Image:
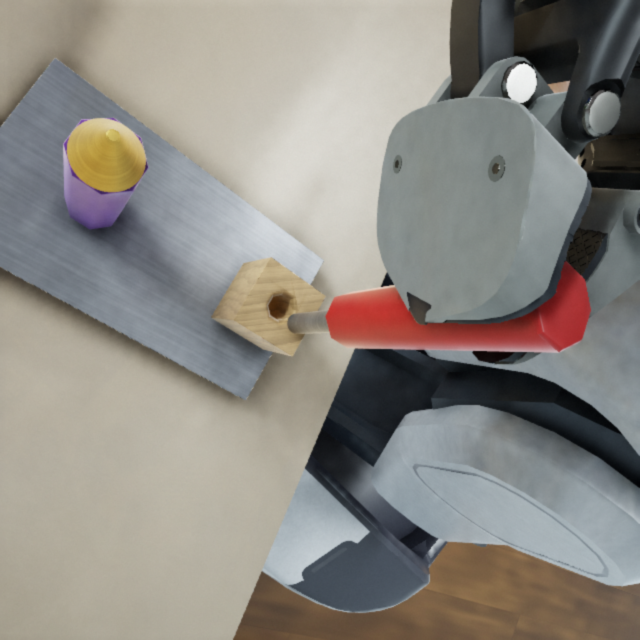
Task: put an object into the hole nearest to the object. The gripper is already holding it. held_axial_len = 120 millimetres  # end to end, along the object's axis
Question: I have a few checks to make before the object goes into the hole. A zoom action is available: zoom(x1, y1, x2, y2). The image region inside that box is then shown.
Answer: zoom(240, 260, 370, 390)
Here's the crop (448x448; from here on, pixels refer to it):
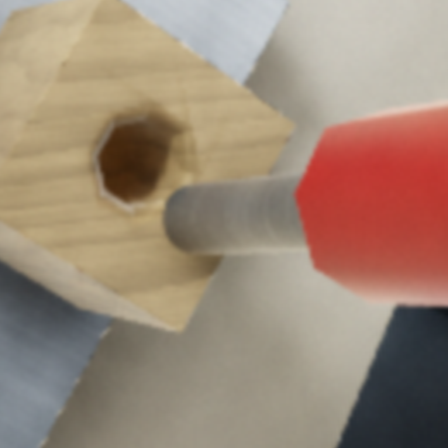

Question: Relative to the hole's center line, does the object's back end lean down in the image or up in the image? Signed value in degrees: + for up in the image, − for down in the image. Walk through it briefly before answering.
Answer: Leading end at (191, 219)
50 mm back along its center line: (430, 202)
If it were straight, that would be at (414, 241)
The difference has a component of 39.6 px up in the image
At about 10.57 px/mm, that's 39.6 / 10.57 = 3.7 mm
Its back end leans asin(3.7 / 50) = 4° that way, so its leading end points down in the image
So: 4

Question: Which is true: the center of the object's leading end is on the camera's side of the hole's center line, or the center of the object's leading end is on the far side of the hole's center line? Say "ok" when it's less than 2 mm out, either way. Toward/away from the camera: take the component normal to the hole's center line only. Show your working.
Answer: Leading end at (191, 219), hole at (145, 163)
Gap along the axis ≈ 0.6 mm
Pushed straight in, it lands at (190, 219)
Its miss has a component of 48.2 px away from the camera
Scale that way ≈ 7.6 px/mm
Offset = 48.2 / 7.6 = 6.3 mm
So: far side

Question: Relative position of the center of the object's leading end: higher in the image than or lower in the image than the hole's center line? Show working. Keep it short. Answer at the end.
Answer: Leading end at (191, 219), hole at (145, 163)
Gap along the axis ≈ 0.6 mm
Pushed straight in, it lands at (190, 219)
Its miss has a component of 52.7 px down in the image
Scale that way ≈ 8.31 px/mm
Offset = 52.7 / 8.31 = 6.3 mm
So: lower

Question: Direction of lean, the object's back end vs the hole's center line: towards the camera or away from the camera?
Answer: away
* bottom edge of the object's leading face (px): (190, 254)
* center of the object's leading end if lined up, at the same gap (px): (147, 163)
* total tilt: 5°
